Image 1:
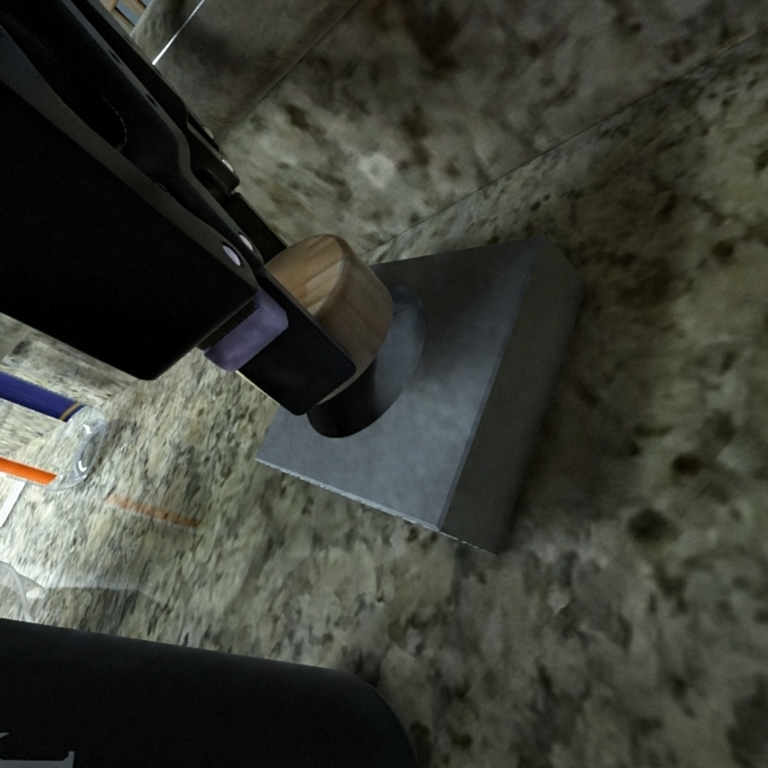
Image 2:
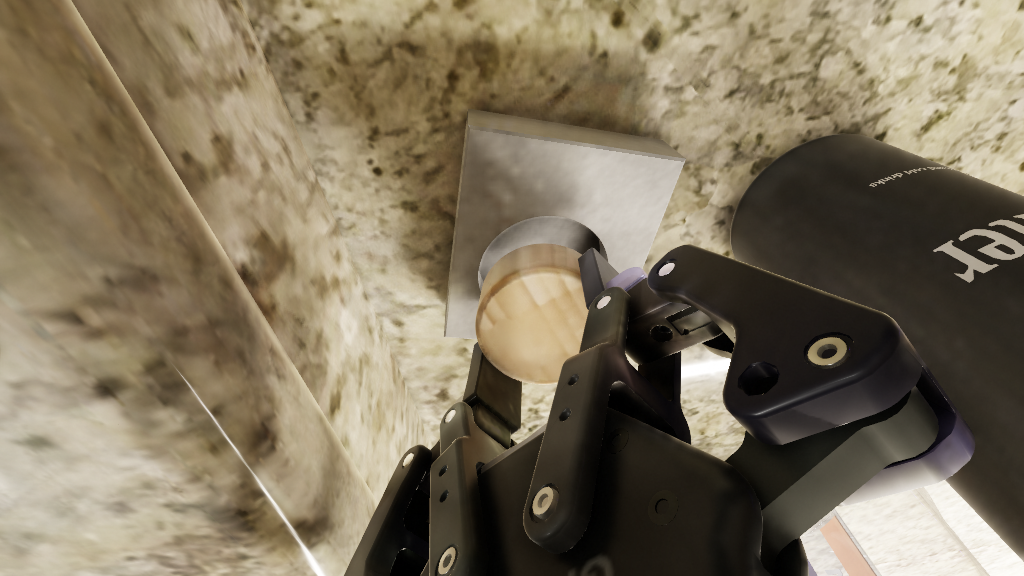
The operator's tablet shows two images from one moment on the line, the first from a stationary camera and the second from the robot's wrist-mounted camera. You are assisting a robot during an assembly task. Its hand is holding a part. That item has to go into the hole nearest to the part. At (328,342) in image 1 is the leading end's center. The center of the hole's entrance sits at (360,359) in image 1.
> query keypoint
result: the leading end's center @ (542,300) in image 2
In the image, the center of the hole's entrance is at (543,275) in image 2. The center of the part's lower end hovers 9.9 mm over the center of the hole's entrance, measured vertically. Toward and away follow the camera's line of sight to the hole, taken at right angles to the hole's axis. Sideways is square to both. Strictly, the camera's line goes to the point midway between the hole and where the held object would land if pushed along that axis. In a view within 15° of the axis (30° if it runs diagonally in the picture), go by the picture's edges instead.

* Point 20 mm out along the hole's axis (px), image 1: (312,328)
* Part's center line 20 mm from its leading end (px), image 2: (544,327)
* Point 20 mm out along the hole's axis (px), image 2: (551,304)
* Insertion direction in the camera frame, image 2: [-0.09, -0.57, 0.82]
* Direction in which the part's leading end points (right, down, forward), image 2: [0.04, -0.47, 0.88]
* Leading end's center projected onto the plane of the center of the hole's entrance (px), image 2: (539,286)
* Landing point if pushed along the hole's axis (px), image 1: (351,356)

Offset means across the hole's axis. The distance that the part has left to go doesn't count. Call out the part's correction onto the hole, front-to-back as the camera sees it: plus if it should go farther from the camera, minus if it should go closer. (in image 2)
-5 mm

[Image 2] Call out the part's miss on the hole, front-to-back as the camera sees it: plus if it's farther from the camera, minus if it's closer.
+5 mm

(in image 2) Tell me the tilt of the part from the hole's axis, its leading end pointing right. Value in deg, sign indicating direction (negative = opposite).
5

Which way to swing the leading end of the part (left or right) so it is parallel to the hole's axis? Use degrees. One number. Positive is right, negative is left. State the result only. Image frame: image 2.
-5

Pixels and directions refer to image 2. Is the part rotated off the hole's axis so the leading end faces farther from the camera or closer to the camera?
Farther

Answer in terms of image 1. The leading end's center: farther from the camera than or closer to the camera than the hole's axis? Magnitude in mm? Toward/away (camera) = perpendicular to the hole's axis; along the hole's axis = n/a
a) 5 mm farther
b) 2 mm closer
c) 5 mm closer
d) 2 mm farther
a
